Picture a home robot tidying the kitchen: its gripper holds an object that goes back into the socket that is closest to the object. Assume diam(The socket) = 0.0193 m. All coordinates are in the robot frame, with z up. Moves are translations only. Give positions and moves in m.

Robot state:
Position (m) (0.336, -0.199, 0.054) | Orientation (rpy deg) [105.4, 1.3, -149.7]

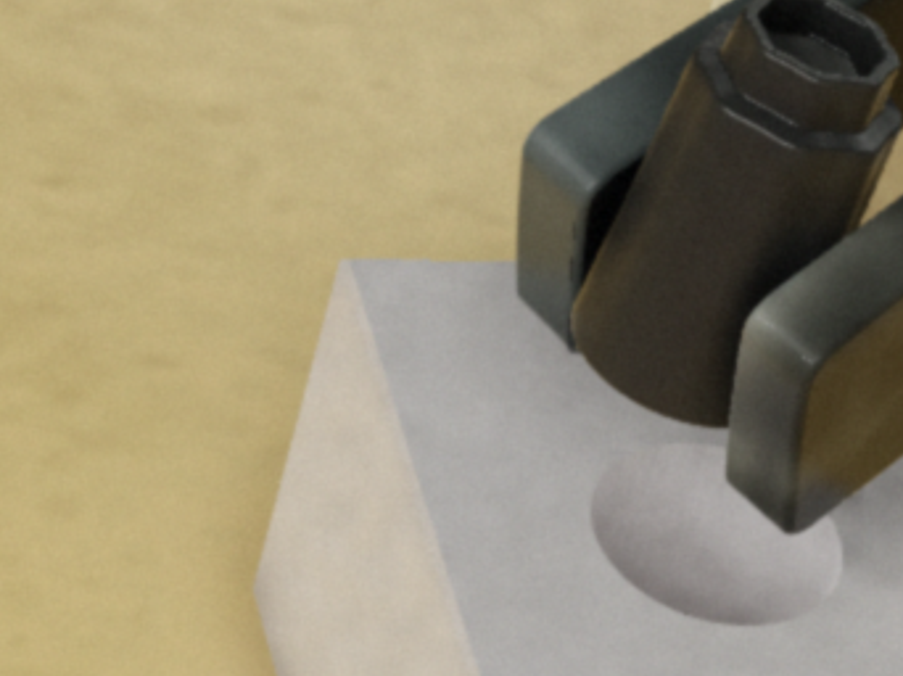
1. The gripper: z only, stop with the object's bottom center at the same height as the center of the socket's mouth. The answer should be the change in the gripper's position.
(0.000, 0.000, -0.015)

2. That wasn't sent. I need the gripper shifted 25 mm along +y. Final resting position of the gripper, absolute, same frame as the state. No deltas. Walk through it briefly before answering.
Now at (0.336, -0.199, 0.054)
Move by (0.000, 0.025, 0.000)
x: 0.336 + 0.000 = 0.336
y: -0.199 + 0.025 = -0.174
z: 0.054 + 0.000 = 0.054
So: (0.336, -0.174, 0.054)
